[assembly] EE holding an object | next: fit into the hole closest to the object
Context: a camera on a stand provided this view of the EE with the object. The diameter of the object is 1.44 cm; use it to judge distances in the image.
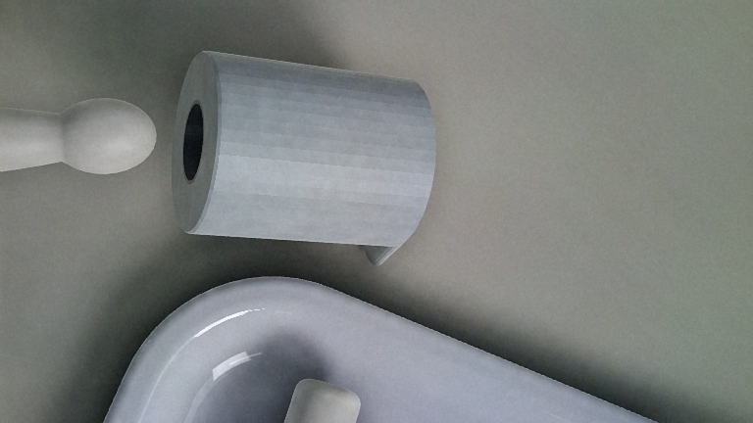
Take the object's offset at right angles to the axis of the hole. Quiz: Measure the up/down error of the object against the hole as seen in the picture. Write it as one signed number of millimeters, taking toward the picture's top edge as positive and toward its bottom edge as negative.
+0.8 mm
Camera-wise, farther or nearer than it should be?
Nearer
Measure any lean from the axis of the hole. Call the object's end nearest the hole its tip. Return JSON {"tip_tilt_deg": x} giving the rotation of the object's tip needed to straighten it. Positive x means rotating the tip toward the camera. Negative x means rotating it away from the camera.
{"tip_tilt_deg": -14.6}
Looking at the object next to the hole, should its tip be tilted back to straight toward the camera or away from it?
Its tip should be tilted back away from the camera.
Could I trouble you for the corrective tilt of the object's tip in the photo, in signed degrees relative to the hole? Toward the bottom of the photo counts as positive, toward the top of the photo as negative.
+7.9°
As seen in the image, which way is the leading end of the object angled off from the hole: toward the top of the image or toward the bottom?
top
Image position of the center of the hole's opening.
(192, 142)
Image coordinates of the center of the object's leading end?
(156, 134)
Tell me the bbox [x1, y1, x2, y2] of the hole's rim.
[183, 103, 203, 180]
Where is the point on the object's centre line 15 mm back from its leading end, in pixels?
(75, 137)
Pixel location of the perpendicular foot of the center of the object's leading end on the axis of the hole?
(153, 138)
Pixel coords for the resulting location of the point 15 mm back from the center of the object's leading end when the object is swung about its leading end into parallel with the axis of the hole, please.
(75, 126)
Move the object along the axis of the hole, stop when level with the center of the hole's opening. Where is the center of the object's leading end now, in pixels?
(196, 138)
